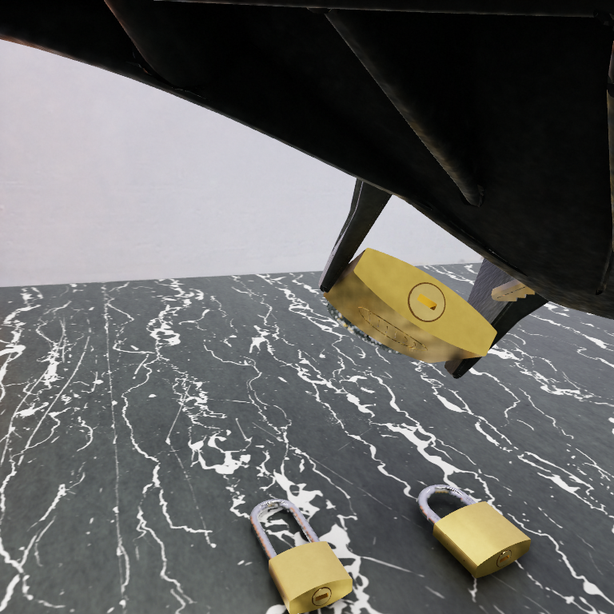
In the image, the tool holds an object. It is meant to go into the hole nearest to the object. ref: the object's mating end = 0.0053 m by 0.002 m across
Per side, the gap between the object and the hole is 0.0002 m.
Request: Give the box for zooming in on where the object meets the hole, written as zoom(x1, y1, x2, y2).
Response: zoom(400, 230, 560, 390)
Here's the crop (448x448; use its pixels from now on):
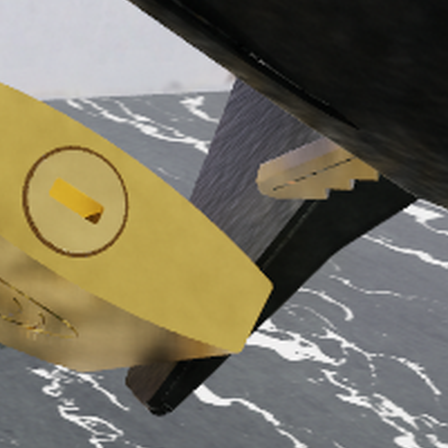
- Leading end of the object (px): (268, 185)
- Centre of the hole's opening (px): (76, 201)
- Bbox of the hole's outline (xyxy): [47, 176, 106, 226]
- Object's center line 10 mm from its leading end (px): (336, 159)
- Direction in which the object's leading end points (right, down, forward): [-0.17, 0.18, 0.97]
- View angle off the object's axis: 32.1°
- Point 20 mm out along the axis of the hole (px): (170, 165)
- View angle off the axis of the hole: 26.6°
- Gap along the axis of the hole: 32.6 mm
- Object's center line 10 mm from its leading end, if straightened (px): (340, 163)
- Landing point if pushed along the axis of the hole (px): (95, 239)

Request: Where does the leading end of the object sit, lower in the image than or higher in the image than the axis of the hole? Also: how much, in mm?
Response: Lower, 4.4 mm

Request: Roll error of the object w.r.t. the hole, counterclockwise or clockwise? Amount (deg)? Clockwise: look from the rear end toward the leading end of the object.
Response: Counterclockwise, 13.6°

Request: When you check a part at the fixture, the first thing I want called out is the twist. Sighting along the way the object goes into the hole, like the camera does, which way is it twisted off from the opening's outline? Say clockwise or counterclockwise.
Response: counterclockwise

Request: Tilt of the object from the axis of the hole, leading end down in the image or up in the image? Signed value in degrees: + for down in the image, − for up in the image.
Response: 2.3

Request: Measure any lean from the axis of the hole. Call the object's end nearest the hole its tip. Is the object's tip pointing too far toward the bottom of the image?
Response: Yes

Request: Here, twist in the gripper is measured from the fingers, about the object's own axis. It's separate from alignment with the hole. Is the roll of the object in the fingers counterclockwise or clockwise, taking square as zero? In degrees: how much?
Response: Counterclockwise, 15.0°

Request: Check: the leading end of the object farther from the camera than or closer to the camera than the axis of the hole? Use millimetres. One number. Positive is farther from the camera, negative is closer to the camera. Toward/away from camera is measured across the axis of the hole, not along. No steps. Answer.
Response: 0.5
